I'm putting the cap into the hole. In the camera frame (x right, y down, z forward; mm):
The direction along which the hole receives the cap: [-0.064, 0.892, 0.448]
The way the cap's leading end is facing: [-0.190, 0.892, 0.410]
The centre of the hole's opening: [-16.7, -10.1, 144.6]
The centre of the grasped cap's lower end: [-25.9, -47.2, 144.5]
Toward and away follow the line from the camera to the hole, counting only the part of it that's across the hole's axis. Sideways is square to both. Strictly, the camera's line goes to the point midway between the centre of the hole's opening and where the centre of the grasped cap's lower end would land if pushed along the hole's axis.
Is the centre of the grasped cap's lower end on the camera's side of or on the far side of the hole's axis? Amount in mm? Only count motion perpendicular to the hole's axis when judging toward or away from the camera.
17.9 mm to the far side
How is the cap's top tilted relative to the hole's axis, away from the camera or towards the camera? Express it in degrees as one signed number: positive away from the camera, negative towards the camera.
1
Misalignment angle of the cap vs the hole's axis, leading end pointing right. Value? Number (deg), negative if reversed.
-7
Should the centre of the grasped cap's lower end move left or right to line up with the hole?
right
